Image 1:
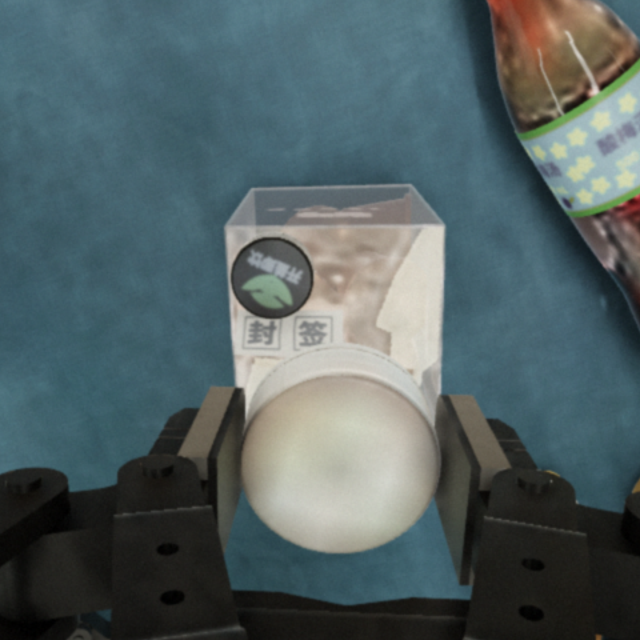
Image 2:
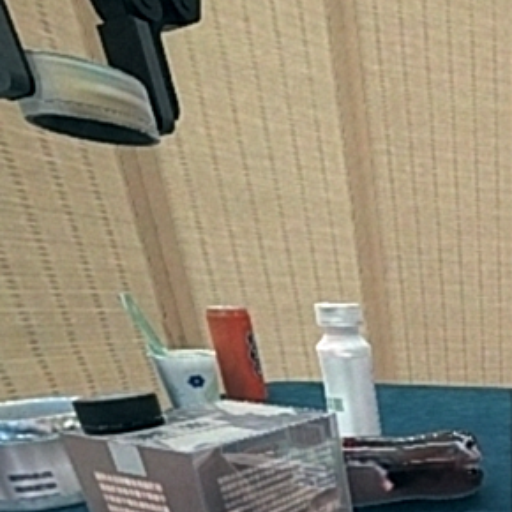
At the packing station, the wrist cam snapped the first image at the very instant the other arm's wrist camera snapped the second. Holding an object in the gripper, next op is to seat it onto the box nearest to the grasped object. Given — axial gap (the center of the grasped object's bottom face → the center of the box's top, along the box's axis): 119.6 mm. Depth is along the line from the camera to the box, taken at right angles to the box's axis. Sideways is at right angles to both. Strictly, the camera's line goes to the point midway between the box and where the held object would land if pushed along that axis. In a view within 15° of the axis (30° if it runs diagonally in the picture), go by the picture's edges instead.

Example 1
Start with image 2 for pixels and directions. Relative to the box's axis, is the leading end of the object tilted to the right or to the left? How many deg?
0.9° right
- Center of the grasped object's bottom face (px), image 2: [97, 131]
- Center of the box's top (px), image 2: [211, 420]
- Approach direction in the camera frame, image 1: [0.01, -0.35, 0.94]
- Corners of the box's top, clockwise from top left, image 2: [54, 431], [223, 398], [337, 411], [192, 453]
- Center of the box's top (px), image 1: [336, 332]
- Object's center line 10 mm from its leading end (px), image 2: [87, 101]
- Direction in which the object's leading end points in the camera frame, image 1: [0.02, -0.33, 0.94]
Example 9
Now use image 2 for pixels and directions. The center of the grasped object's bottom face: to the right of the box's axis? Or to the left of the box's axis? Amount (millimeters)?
11.1 mm left
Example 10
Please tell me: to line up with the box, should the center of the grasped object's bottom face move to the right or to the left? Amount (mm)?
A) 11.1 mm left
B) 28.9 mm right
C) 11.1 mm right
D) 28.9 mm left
C
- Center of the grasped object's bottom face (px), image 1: [338, 429]
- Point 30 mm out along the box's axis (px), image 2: [194, 359]
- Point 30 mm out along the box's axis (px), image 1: [338, 359]
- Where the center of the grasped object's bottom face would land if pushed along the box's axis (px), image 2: [182, 418]
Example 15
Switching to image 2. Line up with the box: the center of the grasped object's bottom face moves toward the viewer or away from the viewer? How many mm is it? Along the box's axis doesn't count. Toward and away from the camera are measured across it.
12.6 mm toward
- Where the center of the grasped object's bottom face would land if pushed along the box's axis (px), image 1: [330, 289]
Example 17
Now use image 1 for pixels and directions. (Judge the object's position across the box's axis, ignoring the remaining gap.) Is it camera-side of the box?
Yes.
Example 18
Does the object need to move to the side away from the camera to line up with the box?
Yes
